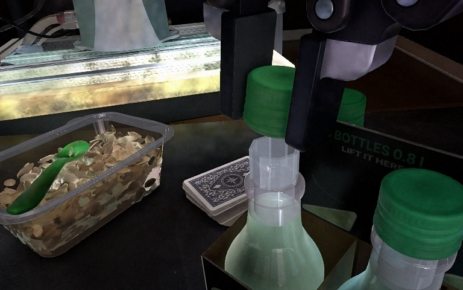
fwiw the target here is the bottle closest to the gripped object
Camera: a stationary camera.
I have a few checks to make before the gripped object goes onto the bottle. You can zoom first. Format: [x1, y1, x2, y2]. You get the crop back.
[240, 30, 390, 180]
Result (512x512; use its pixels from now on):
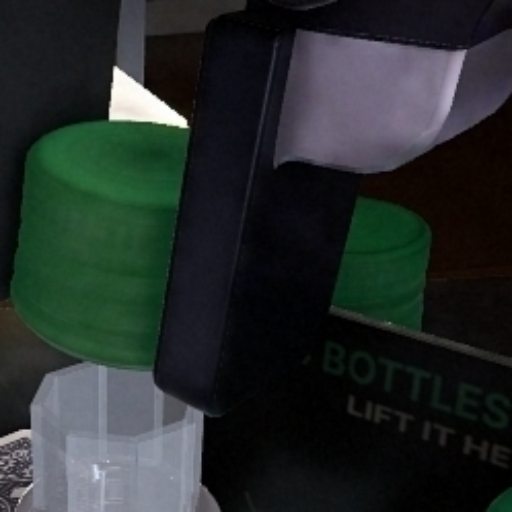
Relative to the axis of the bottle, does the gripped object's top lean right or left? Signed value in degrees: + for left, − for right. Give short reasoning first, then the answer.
Leading end at (127, 317)
10 mm back along its center line: (139, 232)
If it were straight, that would be at (128, 230)
The difference has a component of 11.6 px right
At about 9.75 px/mm, that's 11.6 / 9.75 = 1.2 mm
Its top leans asin(1.2 / 10) = 7° that way, so its leading end points left
=> -7
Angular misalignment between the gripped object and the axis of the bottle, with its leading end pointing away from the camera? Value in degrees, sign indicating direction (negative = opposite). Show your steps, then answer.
If it were straight, the gripped object would be seen about 64° from end-on
It's seen about 62° from end-on
Its top leans 64 - 62 = 2° towards the camera, so its leading end points away from the camera
=> +2
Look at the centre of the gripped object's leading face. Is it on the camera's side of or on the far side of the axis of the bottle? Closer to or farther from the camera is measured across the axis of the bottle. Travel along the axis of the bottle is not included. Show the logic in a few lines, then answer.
Leading end at (127, 317), bottle at (118, 398)
Gap along the axis ≈ 11.9 mm
Pushed straight on, it lands at (125, 412)
Its miss has a component of 14.6 px towards the camera
Scale that way ≈ 4.44 px/mm
Offset = 14.6 / 4.44 = 3.3 mm
=> Camera's side
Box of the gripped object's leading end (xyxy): [11, 265, 243, 378]
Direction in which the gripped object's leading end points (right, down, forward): [-0.06, 0.84, 0.53]
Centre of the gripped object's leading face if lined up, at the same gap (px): (119, 303)
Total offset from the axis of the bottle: 3.4 mm
